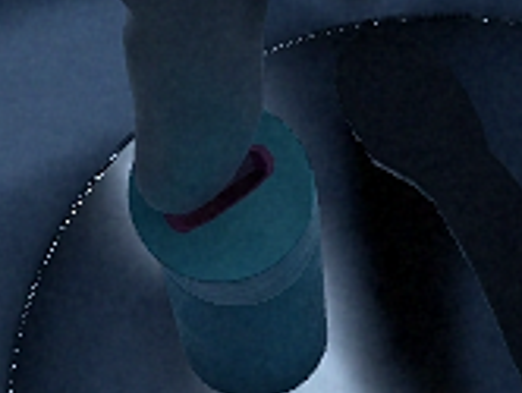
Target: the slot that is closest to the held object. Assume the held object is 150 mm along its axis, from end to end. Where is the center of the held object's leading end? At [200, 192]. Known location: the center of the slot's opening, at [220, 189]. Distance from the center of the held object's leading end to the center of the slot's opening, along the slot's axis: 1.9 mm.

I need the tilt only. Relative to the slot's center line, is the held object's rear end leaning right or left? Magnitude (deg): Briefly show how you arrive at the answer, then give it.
Leading end at [200, 192]
50 mm back along its center line: [202, 113]
If it were straight, that would be at [139, 79]
The difference has a component of 62.9 px right
At about 12.63 px/mm, that's 62.9 / 12.63 = 5.0 mm
Its rear end leans asin(5.0 / 50) = 6° that way, so its leading end points left
Final answer: right, 6 degrees
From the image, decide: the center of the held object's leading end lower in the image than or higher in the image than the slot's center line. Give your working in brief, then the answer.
Leading end at [200, 192], slot at [220, 189]
Gap along the axis ≈ 1.9 mm
Pushed straight in, it lands at [202, 196]
Its miss has a component of 6.0 px down in the image
Scale that way ≈ 8.99 px/mm
Offset = 6.0 / 8.99 = 0.7 mm
Final answer: lower
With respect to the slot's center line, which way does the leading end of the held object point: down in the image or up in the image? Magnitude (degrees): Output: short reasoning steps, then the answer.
Leading end at [200, 192]
50 mm back along its center line: [202, 113]
If it were straight, that would be at [139, 79]
The difference has a component of 33.8 px down in the image
At about 12.4 px/mm, that's 33.8 / 12.4 = 2.7 mm
Its rear end leans asin(2.7 / 50) = 3° that way, so its leading end points up in the image
Final answer: up, 3 degrees
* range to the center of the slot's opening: 18.4 cm
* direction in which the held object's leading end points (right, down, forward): [-0.05, 0.07, 1.00]
